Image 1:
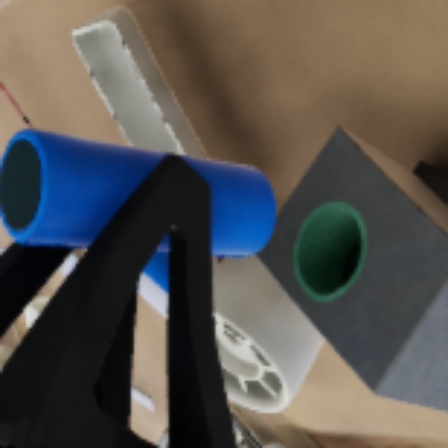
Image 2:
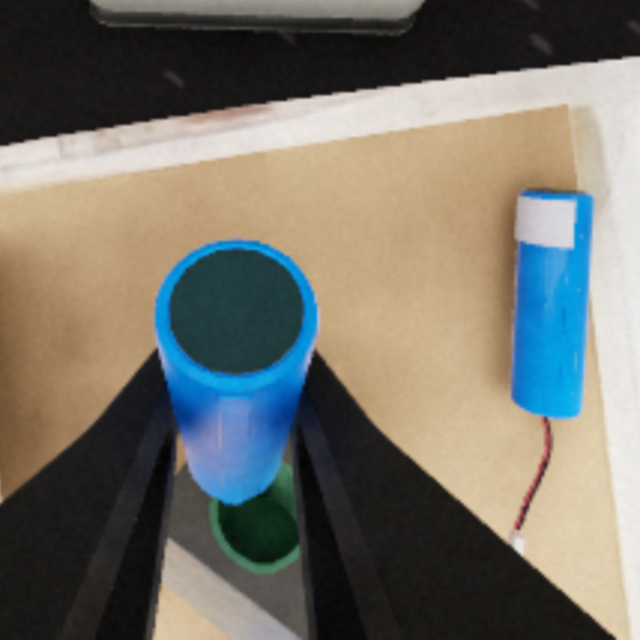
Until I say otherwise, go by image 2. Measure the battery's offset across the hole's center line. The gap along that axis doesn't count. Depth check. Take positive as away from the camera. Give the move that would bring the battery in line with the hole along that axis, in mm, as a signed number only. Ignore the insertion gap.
-2

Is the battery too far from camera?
Yes

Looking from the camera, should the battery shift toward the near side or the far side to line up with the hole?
Near side

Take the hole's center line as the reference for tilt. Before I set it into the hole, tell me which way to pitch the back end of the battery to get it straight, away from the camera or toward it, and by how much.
Away from the camera by 13°

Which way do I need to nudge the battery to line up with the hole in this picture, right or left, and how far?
Right, 8 mm

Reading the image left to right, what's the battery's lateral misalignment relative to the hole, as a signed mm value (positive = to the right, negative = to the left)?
-8 mm

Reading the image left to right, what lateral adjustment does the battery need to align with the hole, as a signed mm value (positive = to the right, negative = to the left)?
+8 mm
